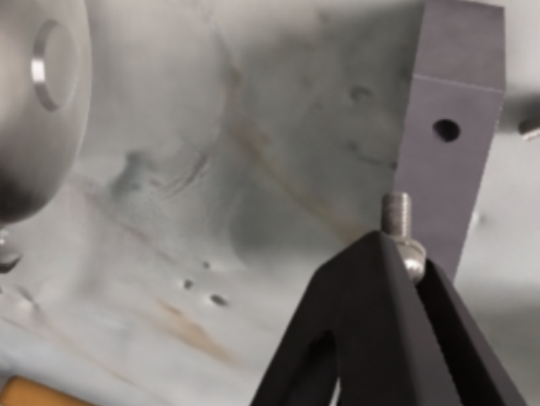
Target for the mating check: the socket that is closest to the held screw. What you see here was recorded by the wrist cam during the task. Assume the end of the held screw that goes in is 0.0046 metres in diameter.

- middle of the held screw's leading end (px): (396, 198)
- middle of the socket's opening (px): (445, 130)
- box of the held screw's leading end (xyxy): [381, 189, 411, 208]
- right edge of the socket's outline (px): (460, 132)
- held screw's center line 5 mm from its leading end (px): (395, 224)
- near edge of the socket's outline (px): (447, 119)
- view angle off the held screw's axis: 51.4 deg
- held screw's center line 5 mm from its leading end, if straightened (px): (392, 221)
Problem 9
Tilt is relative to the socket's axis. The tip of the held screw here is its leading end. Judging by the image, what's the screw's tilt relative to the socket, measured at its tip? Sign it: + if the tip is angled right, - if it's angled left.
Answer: -6.3°
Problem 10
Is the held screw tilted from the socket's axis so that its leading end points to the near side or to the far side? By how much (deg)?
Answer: 6.9 deg to the near side
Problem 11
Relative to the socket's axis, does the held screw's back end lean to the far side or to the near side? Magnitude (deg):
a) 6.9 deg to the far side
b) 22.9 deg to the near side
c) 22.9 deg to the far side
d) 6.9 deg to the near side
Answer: a
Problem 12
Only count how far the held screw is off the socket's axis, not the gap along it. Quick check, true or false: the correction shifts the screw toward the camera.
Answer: False
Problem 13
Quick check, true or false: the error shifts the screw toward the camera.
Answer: True
